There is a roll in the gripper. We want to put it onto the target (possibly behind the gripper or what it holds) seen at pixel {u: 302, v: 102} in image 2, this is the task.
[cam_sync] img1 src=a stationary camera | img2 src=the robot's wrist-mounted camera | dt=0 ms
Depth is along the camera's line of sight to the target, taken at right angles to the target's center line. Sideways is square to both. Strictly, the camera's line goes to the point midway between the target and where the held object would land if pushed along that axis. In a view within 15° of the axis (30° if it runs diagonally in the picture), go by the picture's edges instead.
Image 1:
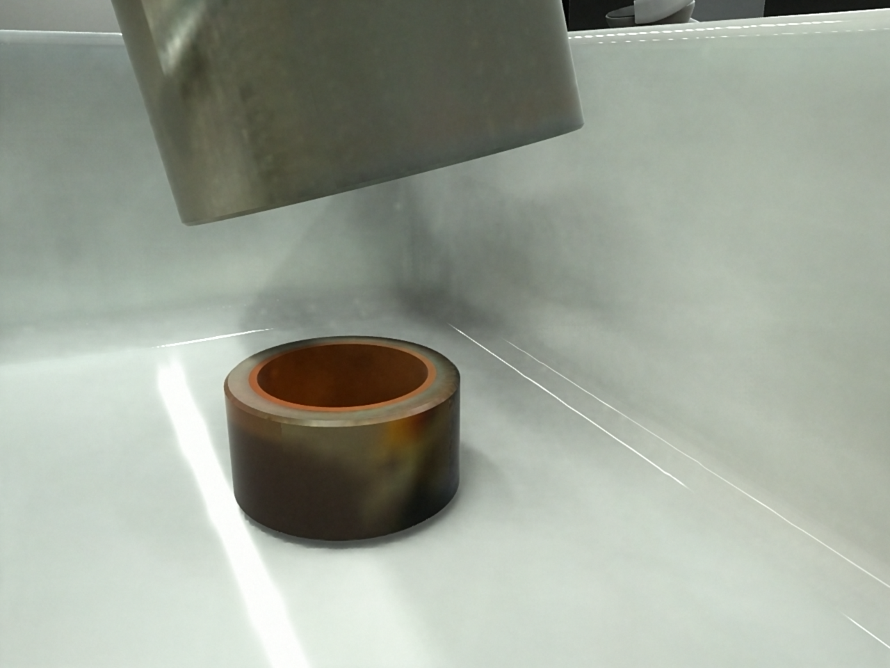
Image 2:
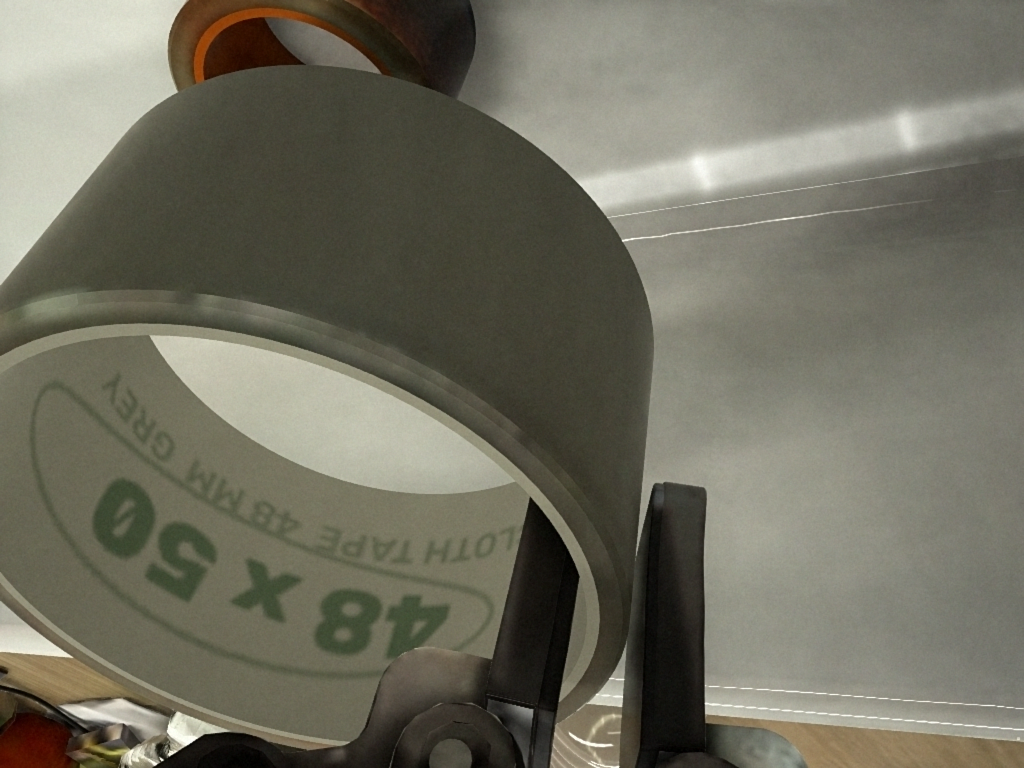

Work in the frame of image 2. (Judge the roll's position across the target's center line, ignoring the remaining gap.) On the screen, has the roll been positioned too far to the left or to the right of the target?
It has been positioned too far to the right.

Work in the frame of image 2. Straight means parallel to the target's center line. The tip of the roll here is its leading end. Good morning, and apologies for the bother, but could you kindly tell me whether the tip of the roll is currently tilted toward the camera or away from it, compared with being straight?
Away

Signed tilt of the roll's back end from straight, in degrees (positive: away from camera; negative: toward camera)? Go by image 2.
-14°
